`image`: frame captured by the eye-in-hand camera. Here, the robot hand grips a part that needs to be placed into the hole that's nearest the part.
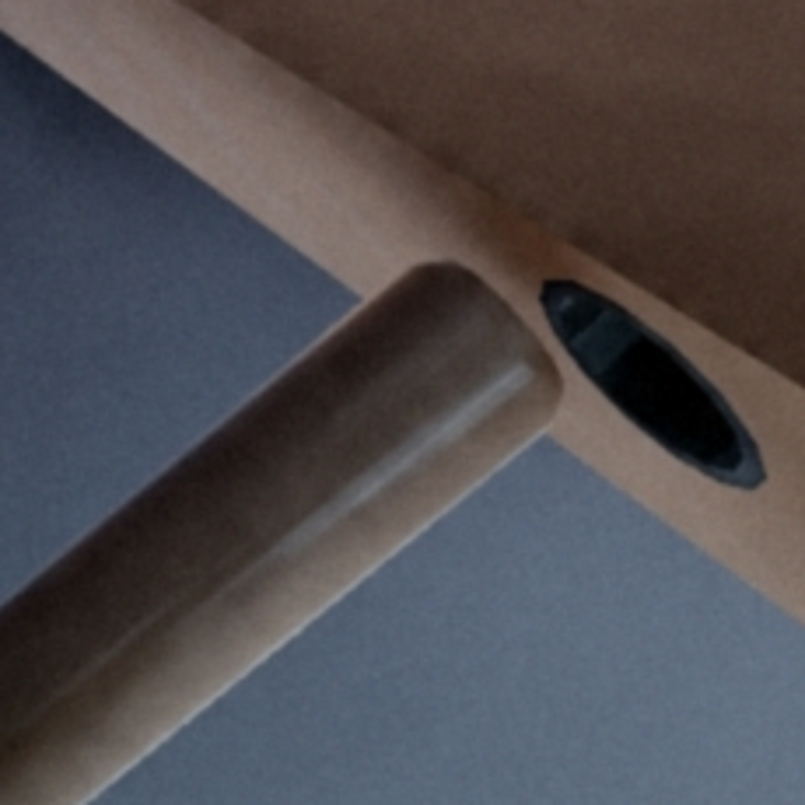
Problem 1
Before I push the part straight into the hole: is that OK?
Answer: Not yet. Tilt the part's rear end 3° down in the image and 2° toward the camera, pivoting on its leading end. Move the part 6.2 mm down in the image and 2.0 mm away from the camera. Then guide it straight in.
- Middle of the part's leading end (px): (501, 326)
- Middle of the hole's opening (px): (647, 384)
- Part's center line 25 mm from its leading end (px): (73, 676)
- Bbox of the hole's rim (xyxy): [558, 299, 743, 469]
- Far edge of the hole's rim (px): (620, 402)
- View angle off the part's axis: 78°
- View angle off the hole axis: 74°
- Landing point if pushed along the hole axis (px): (555, 277)
